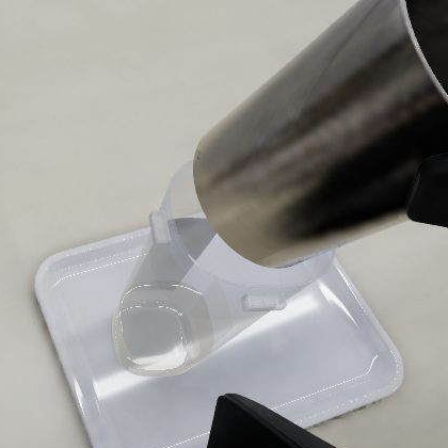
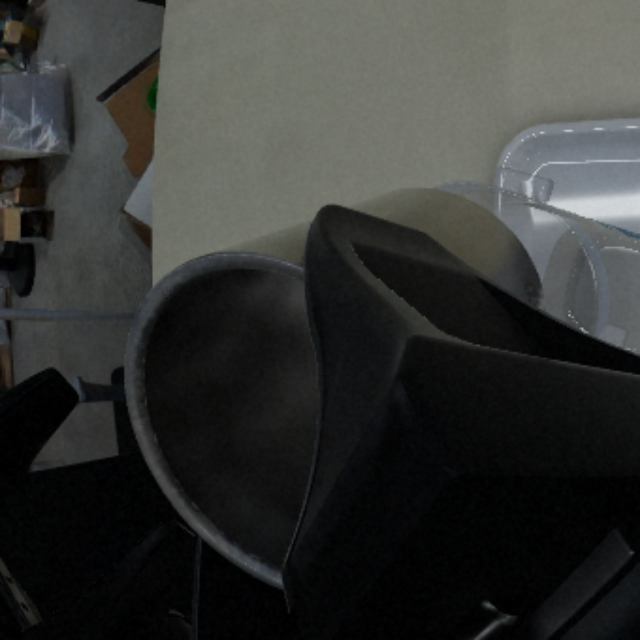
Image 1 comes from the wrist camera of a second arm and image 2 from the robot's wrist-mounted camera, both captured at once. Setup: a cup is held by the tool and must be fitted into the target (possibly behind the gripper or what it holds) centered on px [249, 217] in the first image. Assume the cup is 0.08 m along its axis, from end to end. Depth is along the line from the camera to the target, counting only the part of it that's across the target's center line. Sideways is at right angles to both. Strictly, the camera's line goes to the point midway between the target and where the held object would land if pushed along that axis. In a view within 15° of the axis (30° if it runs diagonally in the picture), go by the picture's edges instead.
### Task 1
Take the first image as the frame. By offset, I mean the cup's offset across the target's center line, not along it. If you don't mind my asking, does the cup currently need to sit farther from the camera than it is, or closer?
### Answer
farther
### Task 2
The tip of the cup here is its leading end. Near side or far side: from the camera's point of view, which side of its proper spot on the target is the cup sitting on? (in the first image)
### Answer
Near side
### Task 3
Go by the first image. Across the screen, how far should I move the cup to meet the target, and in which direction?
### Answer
4 mm to the right
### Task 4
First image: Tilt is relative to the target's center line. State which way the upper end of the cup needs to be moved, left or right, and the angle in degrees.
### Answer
Left, 19 degrees
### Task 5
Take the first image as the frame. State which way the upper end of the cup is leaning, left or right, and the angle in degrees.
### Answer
Right, 19 degrees
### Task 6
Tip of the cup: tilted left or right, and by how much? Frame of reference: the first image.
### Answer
Left by 19°
